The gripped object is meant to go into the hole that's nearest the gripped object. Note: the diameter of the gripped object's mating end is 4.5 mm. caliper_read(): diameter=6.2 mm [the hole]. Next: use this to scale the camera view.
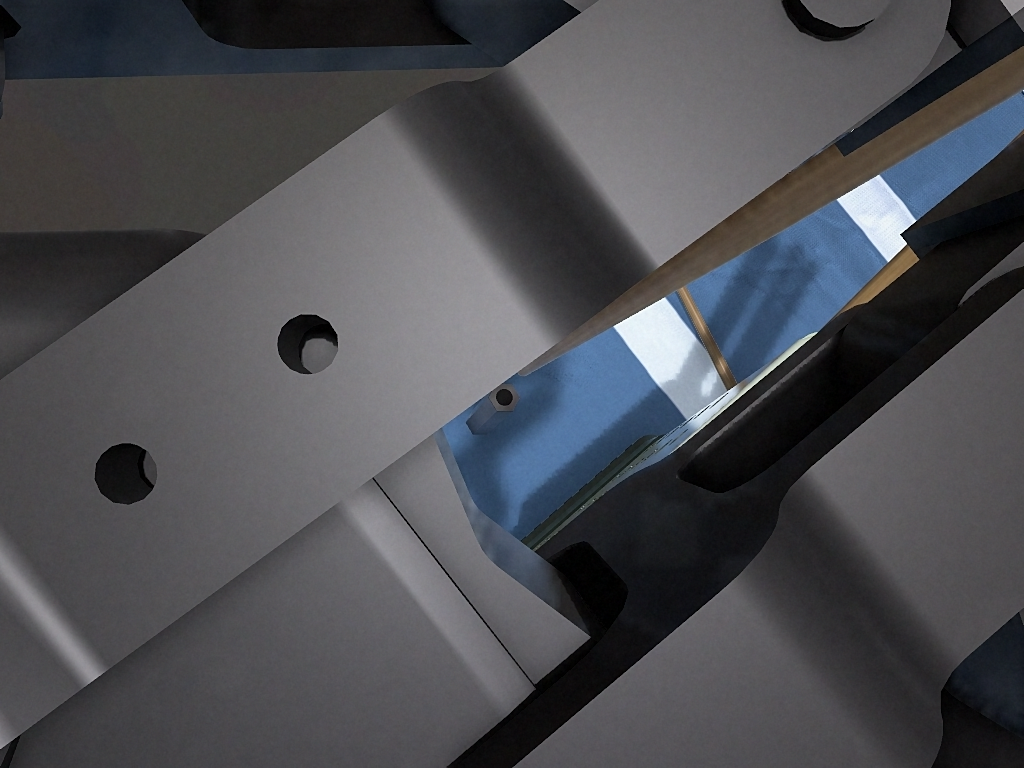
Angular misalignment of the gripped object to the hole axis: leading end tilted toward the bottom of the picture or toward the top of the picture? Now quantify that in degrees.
4° up

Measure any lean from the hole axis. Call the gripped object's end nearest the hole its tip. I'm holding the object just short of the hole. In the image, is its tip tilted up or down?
Up

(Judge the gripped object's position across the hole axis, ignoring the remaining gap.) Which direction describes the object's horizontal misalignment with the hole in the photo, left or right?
Left

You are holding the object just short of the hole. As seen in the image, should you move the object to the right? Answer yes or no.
Yes

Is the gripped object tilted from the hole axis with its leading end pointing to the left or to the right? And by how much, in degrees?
1° left

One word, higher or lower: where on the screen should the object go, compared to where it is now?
lower

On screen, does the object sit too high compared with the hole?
Yes
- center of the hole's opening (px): (504, 397)
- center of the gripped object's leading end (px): (521, 371)
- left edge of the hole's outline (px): (495, 397)
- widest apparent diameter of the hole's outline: 17 px
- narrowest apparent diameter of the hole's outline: 16 px
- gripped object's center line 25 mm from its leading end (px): (540, 359)
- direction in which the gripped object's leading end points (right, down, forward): [-0.22, 0.14, 0.97]
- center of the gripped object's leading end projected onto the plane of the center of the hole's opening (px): (501, 392)
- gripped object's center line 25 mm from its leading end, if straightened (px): (539, 353)
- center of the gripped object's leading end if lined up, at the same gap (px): (524, 376)
